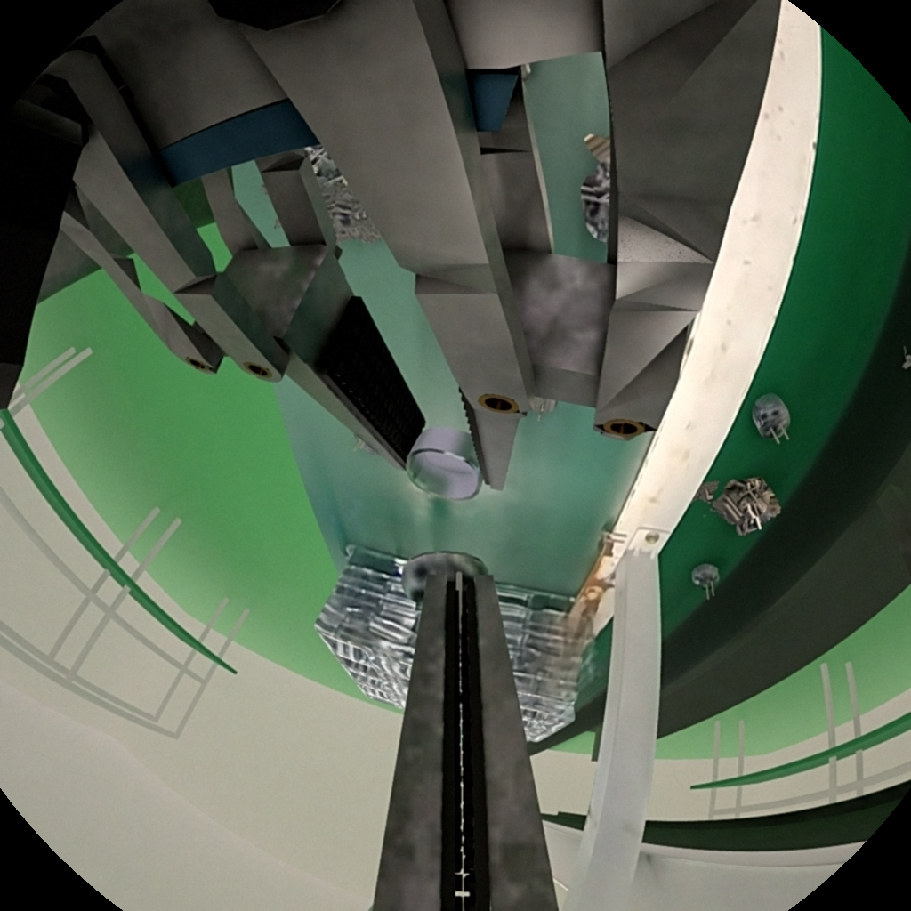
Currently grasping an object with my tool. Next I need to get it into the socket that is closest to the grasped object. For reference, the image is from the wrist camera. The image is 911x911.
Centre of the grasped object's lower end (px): x=445, y=580
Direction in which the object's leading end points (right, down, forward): [0.00, -0.38, 0.93]
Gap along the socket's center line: 39 mm
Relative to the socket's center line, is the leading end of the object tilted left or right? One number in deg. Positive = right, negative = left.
-10
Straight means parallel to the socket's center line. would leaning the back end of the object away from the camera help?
yes
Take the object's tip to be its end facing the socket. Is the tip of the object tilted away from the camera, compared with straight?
Yes
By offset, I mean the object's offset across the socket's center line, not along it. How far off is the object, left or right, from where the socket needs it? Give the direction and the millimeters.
12 mm right
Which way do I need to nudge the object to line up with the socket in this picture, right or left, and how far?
Left, 12 mm
